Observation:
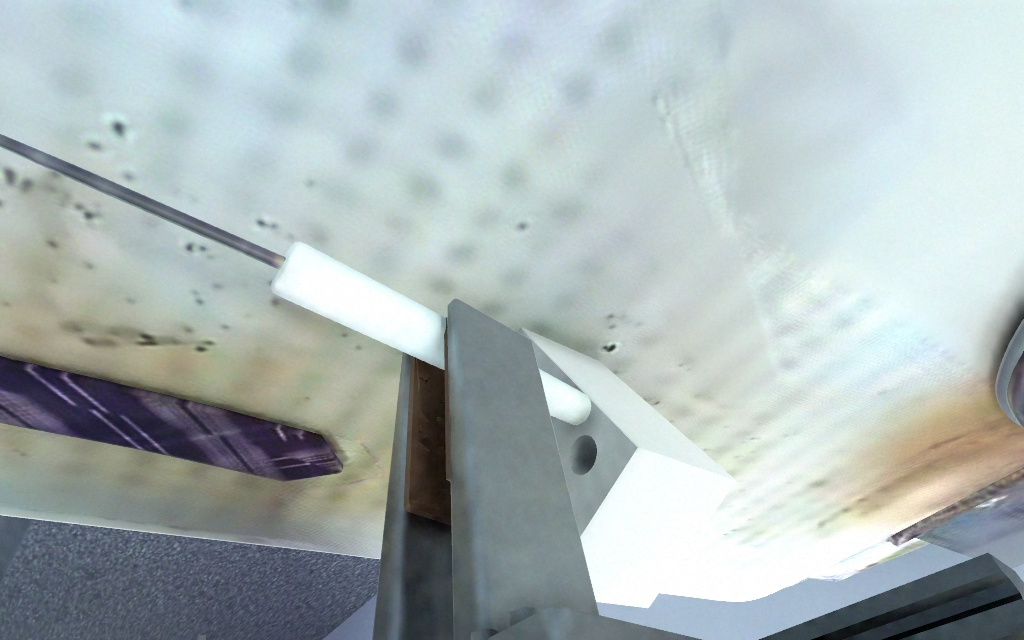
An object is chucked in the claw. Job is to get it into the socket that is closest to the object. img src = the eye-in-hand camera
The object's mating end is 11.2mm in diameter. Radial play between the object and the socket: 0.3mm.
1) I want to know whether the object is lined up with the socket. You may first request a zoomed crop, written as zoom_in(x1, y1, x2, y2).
zoom_in(470, 320, 670, 520)
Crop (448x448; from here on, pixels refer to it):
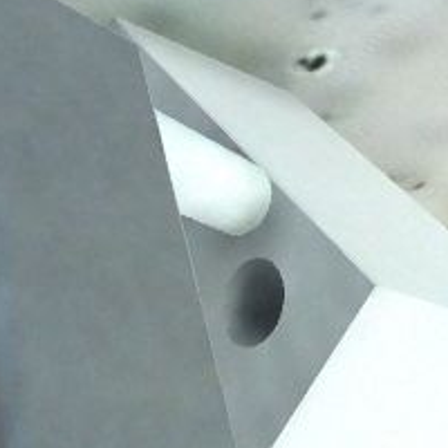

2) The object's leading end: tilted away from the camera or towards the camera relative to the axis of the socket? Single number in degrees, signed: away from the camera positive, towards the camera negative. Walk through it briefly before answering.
If it were straight, the object would be seen about 50° from end-on
It's seen about 49° from end-on
Its rear end leans 50 - 49 = 1° towards the camera, so its leading end points away from the camera
Final answer: 1

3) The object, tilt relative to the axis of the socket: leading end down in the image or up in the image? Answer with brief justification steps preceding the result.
Leading end at [250, 203]
10 mm back along its center line: [198, 178]
If it were straight, that would be at [196, 183]
The difference has a component of 5.5 px up in the image
At about 7.5 px/mm, that's 5.5 / 7.5 = 0.7 mm
Its rear end leans asin(0.7 / 10) = 4° that way, so its leading end points down in the image
Final answer: down

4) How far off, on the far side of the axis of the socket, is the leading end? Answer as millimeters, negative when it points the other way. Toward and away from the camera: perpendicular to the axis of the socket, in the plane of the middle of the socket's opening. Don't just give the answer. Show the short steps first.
Leading end at [250, 203], socket at [252, 302]
Gap along the axis ≈ 0.3 mm
Pushed straight in, it lands at [251, 203]
Its miss has a component of 29.0 px away from the camera
Scale that way ≈ 4.94 px/mm
Offset = 29.0 / 4.94 = 5.9 mm
Final answer: 5.9

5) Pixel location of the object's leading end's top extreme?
[262, 169]

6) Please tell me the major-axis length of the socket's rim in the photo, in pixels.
92 px

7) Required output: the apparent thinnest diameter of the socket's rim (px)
60 px

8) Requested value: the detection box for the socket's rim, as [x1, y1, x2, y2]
[221, 257, 284, 347]

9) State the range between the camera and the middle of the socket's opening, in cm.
16.8 cm

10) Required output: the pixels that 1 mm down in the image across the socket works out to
7.7
